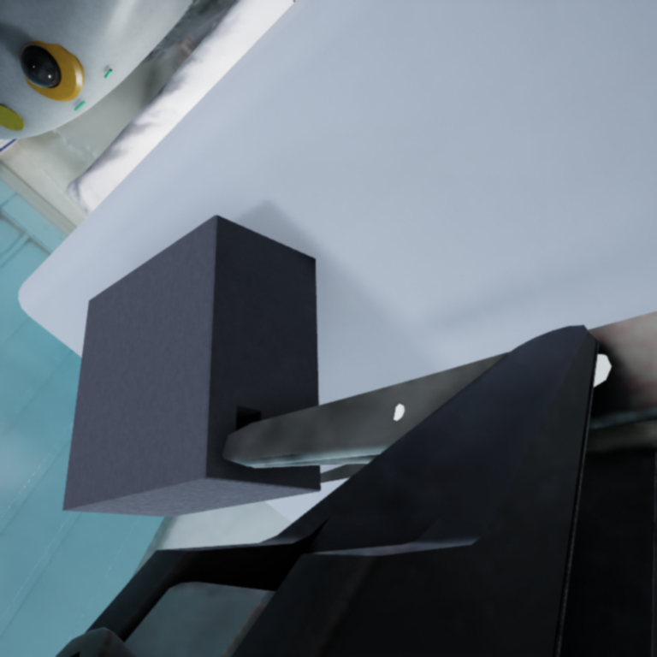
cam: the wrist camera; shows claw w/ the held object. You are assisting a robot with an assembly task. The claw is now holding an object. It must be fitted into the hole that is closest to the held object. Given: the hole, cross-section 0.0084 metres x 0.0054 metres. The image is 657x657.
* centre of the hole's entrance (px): [248, 432]
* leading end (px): [231, 449]
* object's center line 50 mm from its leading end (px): [479, 412]
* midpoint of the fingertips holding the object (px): [593, 374]
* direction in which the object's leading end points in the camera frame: [-0.62, 0.22, 0.75]
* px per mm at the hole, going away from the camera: 4.6
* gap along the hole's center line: 2 mm
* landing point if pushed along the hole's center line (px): [225, 450]
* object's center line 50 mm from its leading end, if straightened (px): [506, 375]
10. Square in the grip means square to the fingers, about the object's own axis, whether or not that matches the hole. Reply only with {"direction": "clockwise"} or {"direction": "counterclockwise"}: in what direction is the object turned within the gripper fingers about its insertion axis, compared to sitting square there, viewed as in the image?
{"direction": "counterclockwise"}
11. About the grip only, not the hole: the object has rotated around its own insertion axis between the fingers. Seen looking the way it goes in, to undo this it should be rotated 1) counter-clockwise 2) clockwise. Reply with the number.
2
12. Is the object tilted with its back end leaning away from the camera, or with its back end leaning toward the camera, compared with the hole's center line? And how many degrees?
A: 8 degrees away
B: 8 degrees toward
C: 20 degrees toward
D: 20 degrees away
B
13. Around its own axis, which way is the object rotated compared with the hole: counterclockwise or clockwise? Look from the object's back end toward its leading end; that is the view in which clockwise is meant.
clockwise
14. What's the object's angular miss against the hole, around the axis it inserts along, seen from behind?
13 degrees clockwise
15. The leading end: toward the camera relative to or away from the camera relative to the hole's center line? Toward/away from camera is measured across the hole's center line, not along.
toward
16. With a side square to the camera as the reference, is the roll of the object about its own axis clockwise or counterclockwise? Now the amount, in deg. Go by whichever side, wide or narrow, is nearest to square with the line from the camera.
clockwise, 27 degrees
